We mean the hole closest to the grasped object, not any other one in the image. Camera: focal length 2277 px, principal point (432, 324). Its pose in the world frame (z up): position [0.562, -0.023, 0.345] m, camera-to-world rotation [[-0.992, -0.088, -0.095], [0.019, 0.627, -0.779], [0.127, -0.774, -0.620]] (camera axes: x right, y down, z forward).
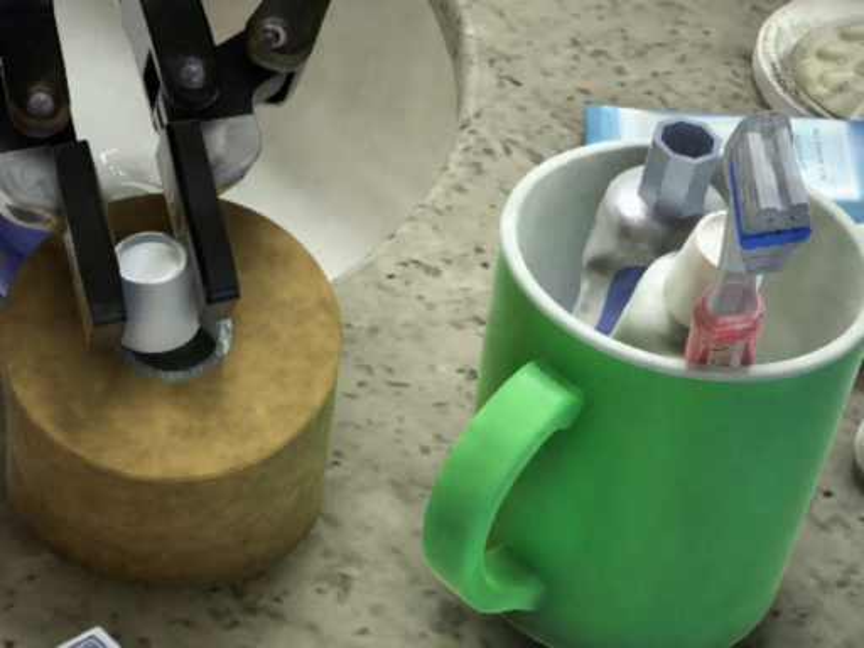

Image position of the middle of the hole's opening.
(171, 329)
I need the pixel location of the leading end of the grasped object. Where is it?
(155, 322)
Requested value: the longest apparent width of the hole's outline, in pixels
97
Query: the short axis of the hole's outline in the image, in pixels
81
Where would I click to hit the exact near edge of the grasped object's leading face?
(154, 354)
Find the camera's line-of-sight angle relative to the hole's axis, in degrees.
32
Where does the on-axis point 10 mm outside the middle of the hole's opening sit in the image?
(172, 303)
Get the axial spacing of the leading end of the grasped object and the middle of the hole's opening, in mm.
3
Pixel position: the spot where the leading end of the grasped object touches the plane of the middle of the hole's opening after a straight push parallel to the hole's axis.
(155, 330)
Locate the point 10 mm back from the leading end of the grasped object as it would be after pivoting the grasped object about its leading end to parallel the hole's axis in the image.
(155, 295)
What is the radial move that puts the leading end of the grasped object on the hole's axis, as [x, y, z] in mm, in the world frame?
[-3.3, -0.4, 0.2]
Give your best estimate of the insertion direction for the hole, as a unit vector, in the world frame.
[-0.03, -0.32, -0.95]
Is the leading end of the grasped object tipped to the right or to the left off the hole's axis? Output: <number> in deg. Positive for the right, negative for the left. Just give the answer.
3
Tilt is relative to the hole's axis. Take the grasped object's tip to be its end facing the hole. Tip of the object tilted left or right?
Right
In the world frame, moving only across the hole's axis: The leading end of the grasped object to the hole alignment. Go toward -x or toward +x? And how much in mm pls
3 mm -x
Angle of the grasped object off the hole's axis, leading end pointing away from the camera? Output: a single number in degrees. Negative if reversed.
-13
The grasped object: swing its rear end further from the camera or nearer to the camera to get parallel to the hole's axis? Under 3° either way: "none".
Nearer
